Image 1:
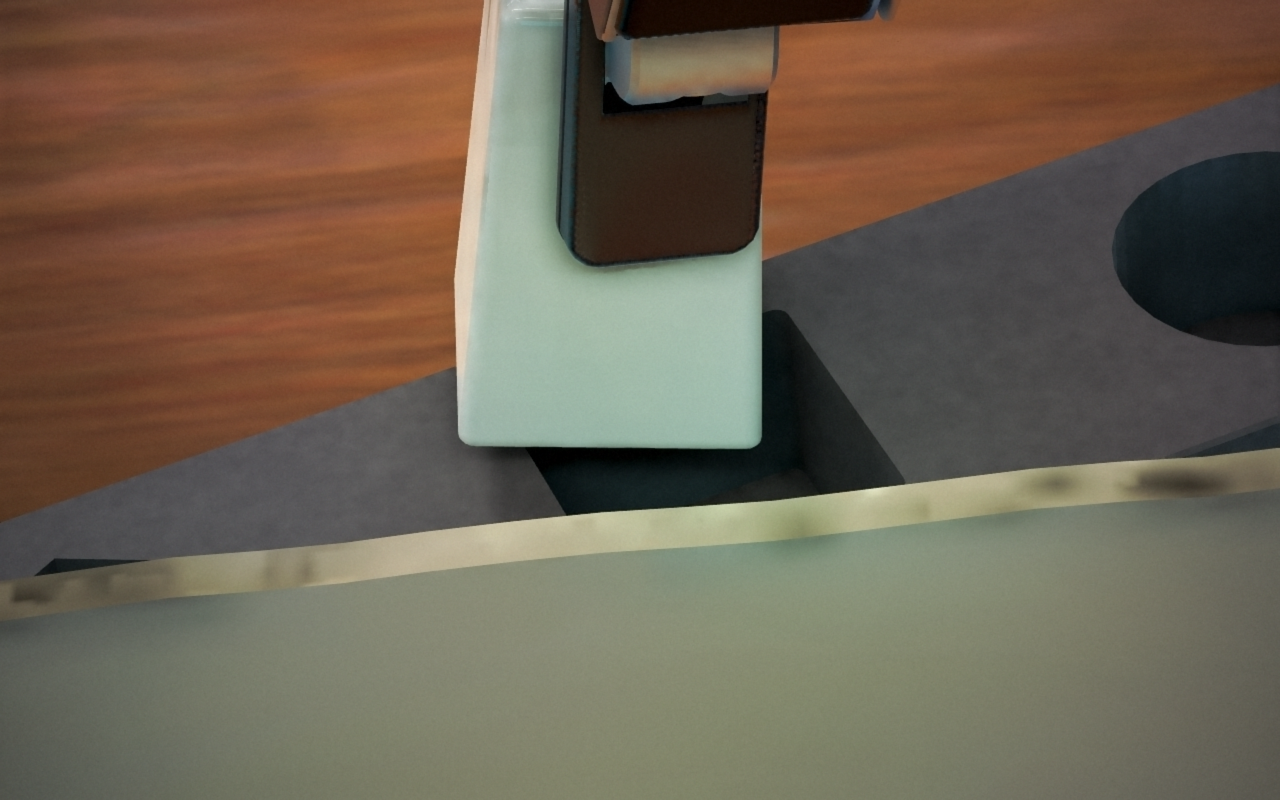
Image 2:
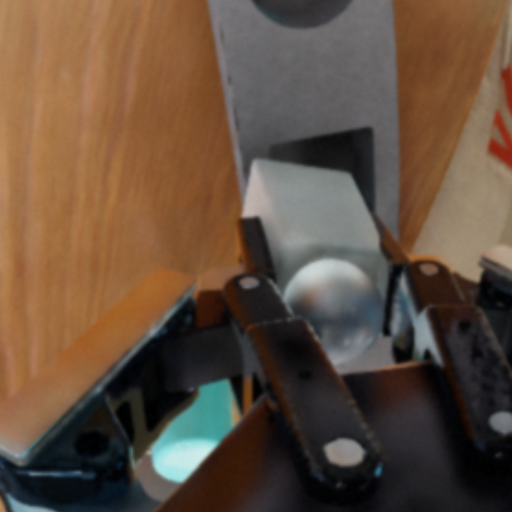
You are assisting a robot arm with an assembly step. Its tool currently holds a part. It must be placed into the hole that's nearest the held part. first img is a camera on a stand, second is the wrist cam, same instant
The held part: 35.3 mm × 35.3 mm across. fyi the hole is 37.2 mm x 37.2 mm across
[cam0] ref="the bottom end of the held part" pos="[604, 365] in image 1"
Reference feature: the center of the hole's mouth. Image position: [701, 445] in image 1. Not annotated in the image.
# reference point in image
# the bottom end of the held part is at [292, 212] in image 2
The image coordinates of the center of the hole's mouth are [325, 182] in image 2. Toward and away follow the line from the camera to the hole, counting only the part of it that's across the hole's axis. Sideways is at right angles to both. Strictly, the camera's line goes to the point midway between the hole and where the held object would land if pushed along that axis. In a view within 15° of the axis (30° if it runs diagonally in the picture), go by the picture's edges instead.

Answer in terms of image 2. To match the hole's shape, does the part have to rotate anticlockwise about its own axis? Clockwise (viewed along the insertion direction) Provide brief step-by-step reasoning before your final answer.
Across its leading end, its midline runs from [243, 205] to [339, 218]
Matched to the hole, that would run from [243, 220] to [341, 203]
So it's rolled about 19° clockwise
=> yes

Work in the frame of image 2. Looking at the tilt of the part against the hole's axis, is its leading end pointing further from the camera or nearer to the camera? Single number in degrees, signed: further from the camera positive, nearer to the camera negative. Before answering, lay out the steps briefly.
If it were straight, the part would be seen about 34° from end-on
It's seen about 24° from end-on
Its tail end leans 34 - 24 = 10° nearer to the camera, so its leading end points further from the camera
=> 10

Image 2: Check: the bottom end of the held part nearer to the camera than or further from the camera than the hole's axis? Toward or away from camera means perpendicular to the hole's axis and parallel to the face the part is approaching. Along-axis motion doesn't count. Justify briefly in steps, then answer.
Image 2: leading end at [292, 212], hole at [325, 182]
Image 1: leading end at [604, 365], hole at [701, 445]
Let g be the gap along the axis, d the offset away from image 2's camera, and s the offset to the right in image 2
s ≈ -14.9 mm
In image 2 it looks 3.7 mm out along the axis: 0.55 g + 0.84 d + 0.06 s = 3.7
In image 1 it looks 11.0 mm out along the axis: 0.75 g - 0.37 d - 0.55 s = 11.0
Solving: g = 4.9 mm, d = 2.3 mm
=> further

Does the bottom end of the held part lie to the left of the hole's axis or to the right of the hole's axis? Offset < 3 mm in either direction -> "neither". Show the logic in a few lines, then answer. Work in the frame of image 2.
Leading end at [292, 212], hole at [325, 182]
Gap along the axis ≈ 4.8 mm
Pushed straight in, it lands at [289, 204]
Its miss has a component of 41.7 px to the left
Scale that way ≈ 2.8 px/mm
Offset = 41.7 / 2.8 = 14.9 mm
=> left
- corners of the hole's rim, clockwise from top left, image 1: [498, 404], [782, 306], [910, 487], [614, 594]
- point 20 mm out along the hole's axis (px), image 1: [684, 316]
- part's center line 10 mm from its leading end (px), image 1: [607, 295]
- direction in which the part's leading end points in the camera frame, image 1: [-0.05, 0.81, 0.58]
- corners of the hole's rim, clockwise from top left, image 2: [268, 145], [372, 125], [375, 215], [279, 235]
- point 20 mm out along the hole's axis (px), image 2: [341, 212]
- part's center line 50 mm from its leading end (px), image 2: [320, 281]
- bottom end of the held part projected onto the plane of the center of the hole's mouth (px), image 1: [608, 395]

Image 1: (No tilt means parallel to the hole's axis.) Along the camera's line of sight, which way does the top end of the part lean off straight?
Away from the camera

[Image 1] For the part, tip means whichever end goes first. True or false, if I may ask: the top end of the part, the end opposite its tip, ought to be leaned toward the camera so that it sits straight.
True
